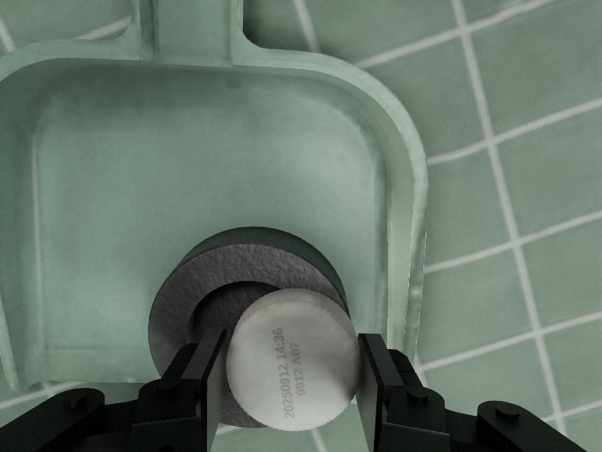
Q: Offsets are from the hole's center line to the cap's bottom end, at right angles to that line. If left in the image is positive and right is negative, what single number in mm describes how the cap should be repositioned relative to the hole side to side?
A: +15.1 mm
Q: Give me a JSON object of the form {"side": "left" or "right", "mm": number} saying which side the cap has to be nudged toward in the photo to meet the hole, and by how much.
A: {"side": "left", "mm": 15.1}
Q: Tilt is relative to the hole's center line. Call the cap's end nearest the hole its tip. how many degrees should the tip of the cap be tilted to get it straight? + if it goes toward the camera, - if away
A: +6°
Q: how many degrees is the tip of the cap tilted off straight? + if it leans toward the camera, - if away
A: -6°
